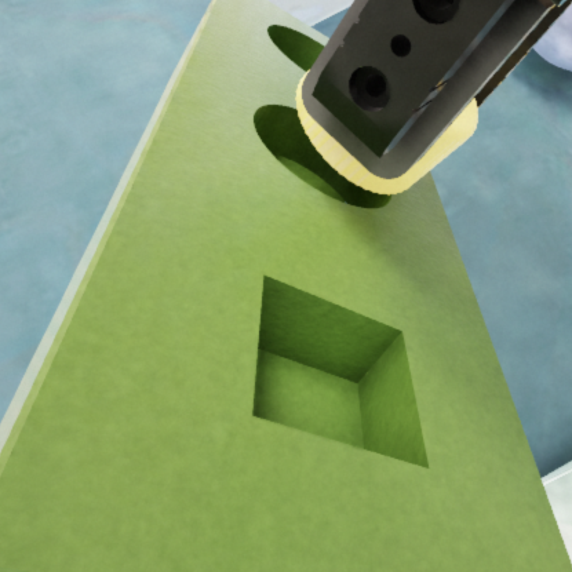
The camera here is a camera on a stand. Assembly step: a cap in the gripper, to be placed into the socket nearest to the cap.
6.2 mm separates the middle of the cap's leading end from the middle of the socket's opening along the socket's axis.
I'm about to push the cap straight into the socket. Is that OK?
No. Swing the cap's rear end 10° left and 14° farther from the camera, pivoting on its leading end. Shift the cap 2.7 mm left and 4.5 mm closer to the camera. Then guide it straight in.
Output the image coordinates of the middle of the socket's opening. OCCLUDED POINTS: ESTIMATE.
(326, 154)
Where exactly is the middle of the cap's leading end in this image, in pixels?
(358, 131)
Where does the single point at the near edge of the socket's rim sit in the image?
(305, 182)
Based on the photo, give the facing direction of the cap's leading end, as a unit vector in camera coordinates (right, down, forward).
[-0.66, 0.51, 0.54]
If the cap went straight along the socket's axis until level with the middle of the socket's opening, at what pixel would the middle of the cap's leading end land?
(342, 155)
